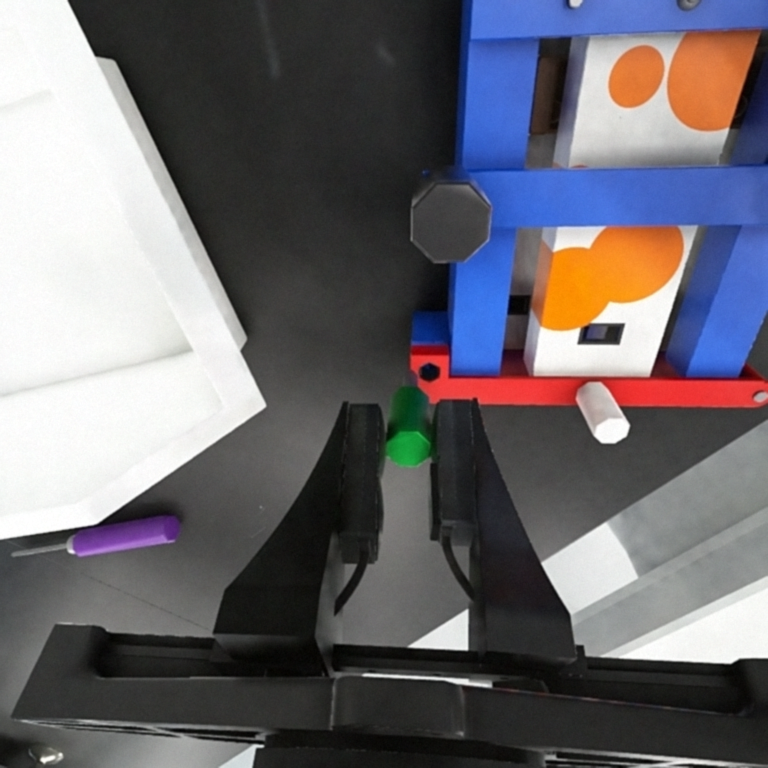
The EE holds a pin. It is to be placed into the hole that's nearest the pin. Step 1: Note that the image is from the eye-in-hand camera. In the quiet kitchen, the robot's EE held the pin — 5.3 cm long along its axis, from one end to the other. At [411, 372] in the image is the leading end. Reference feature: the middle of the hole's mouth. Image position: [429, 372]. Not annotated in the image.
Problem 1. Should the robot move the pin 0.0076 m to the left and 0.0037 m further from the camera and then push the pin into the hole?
No. That move goes the wrong way. Swing the pin's back end 3.8° further from the camera, pivoting on its leading end. Move the pin 0.0076 m to the right and 0.0037 m further from the camera. Then slide it straight in.
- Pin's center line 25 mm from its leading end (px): [409, 403]
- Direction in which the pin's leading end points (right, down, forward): [0.07, -0.48, 0.88]
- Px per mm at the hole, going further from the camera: 2.0
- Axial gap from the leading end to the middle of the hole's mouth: 0.0065 m
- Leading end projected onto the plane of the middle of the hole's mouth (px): [411, 364]
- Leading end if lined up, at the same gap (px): [429, 380]
